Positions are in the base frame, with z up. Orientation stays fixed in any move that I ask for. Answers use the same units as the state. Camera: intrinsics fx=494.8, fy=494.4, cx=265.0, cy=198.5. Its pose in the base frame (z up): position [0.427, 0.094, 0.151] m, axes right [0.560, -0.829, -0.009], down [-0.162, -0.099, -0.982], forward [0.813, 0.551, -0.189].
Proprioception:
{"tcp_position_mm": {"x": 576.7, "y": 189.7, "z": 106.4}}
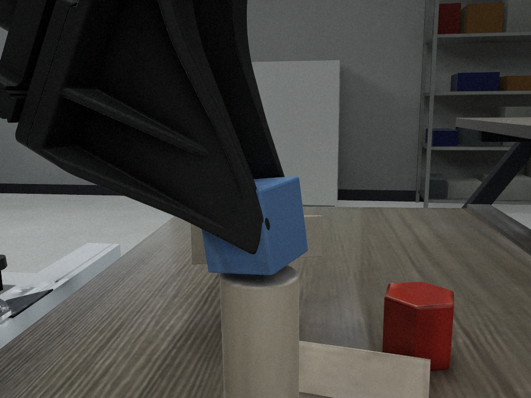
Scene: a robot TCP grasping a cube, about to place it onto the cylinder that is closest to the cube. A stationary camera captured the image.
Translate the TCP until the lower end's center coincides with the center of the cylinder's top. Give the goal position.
{"x": 576.0, "y": 189.4, "z": 102.3}

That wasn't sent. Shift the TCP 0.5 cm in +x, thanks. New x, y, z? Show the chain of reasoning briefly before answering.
Now at {"x": 576.7, "y": 189.7, "z": 106.4}
Move by {"x": 5.0, "y": 0.0, "z": 0.0}
x: 576.7 + 5.0 = 581.7
y: 189.7 + 0.0 = 189.7
z: 106.4 + 0.0 = 106.4
=> {"x": 581.7, "y": 189.7, "z": 106.4}
